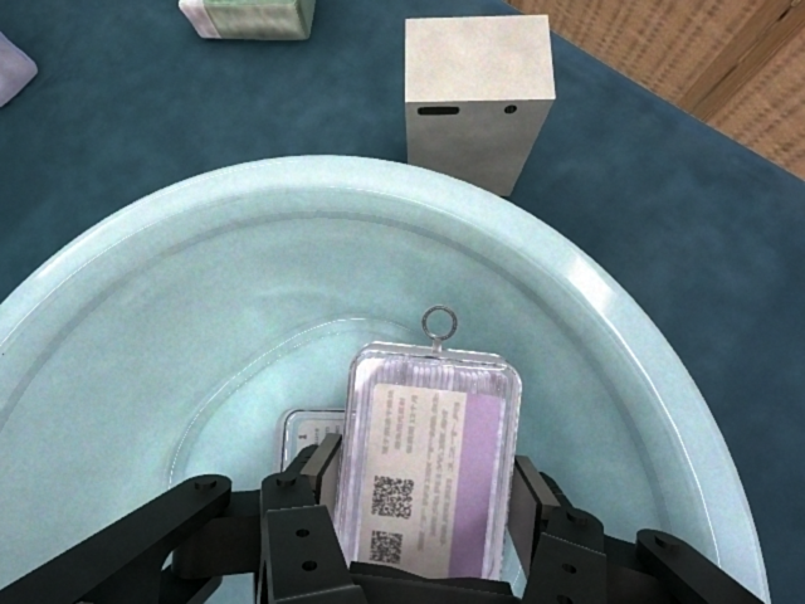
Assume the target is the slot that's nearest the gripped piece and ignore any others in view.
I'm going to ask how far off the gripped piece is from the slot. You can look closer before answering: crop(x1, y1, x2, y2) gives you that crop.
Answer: crop(140, 0, 610, 470)
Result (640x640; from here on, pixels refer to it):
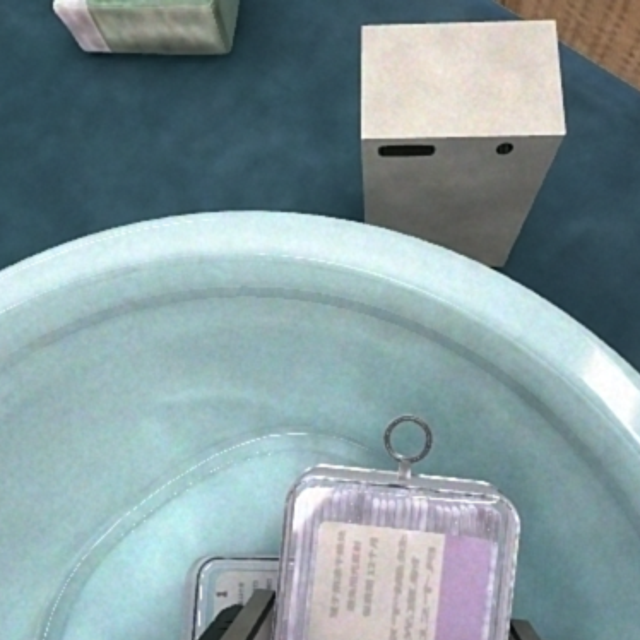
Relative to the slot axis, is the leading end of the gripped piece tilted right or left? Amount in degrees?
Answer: right, 7°
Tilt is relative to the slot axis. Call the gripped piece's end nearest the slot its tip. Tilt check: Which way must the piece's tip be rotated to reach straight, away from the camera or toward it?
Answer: The tip must be rotated 14° away from the camera.
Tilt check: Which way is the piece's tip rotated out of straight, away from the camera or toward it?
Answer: The tip is rotated 14° toward the camera.
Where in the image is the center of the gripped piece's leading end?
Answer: (410, 414)
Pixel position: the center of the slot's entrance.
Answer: (406, 150)
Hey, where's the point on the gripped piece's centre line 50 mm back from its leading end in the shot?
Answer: (390, 608)
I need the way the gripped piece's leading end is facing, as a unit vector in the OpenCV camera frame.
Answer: [0.10, -0.99, -0.02]
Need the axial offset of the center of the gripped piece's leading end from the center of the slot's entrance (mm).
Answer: 77.2 mm
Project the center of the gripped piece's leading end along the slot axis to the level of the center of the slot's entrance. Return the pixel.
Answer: (406, 152)
